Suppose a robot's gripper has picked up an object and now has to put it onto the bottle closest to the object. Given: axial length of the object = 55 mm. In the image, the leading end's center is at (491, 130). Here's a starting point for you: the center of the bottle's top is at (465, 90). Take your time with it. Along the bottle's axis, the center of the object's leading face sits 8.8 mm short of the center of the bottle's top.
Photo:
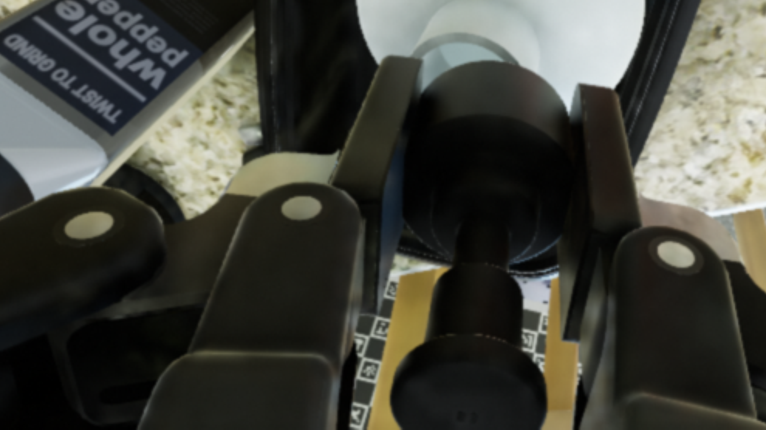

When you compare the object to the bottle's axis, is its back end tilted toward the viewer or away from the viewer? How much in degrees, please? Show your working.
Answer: Leading end at (491, 130)
50 mm back along its center line: (470, 368)
If it were straight, that would be at (409, 392)
The difference has a component of 36.2 px toward the viewer
At about 5.2 px/mm, that's 36.2 / 5.2 = 7.0 mm
Its back end leans asin(7.0 / 50) = 8° that way, so its leading end points away from the viewer
Answer: 8 degrees toward
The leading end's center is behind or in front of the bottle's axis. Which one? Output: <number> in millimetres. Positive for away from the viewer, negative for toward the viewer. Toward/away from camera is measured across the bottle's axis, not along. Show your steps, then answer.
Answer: Leading end at (491, 130), bottle at (465, 90)
Gap along the axis ≈ 8.8 mm
Pushed straight on, it lands at (499, 102)
Its miss has a component of 0.0 px away from the viewer
Scale that way ≈ 4.39 px/mm
Offset = 0.0 / 4.39 = 0.0 mm
Answer: 0.0
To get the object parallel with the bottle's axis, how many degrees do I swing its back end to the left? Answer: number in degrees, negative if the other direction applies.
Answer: 6
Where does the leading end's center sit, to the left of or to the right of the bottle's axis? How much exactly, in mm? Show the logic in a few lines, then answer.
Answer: Leading end at (491, 130), bottle at (465, 90)
Gap along the axis ≈ 8.8 mm
Pushed straight on, it lands at (499, 102)
Its miss has a component of 36.7 px to the right
Scale that way ≈ 5.39 px/mm
Offset = 36.7 / 5.39 = 6.8 mm
Answer: 6.8 mm right
